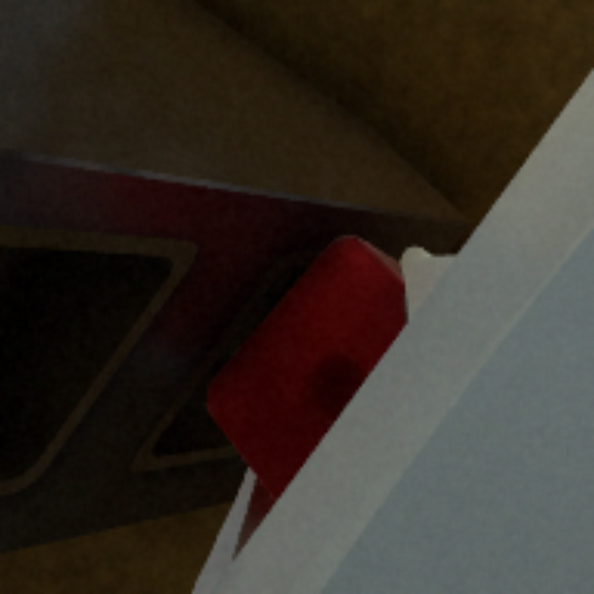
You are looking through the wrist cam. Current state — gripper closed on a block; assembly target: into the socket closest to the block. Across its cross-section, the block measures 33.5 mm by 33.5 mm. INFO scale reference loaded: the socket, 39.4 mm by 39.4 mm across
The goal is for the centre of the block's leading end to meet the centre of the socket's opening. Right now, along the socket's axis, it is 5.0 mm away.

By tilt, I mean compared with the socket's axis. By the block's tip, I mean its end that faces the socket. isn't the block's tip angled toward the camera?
no
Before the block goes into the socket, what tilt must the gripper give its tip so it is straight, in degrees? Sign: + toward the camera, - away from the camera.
+3.6°
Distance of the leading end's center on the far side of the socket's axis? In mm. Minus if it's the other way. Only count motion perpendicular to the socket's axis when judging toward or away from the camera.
-11.8
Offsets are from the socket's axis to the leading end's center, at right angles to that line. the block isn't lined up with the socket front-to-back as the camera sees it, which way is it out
forward, toward the camera
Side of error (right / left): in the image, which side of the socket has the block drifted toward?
Right
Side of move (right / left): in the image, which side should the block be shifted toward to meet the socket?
Left
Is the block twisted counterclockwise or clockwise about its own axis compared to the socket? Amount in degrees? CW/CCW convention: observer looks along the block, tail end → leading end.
12.9 degrees clockwise
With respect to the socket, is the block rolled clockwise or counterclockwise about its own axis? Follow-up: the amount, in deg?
12.9 degrees clockwise
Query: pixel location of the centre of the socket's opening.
[288, 359]
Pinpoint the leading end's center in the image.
[316, 330]
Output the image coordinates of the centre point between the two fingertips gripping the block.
[381, 382]
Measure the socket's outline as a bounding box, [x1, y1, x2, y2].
[143, 264, 412, 459]
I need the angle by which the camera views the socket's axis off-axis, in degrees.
65.8
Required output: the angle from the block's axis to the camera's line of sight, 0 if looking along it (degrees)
62.1
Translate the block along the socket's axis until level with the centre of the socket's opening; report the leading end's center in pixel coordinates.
[298, 308]
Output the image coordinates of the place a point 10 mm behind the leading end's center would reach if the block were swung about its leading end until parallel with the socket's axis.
[355, 375]
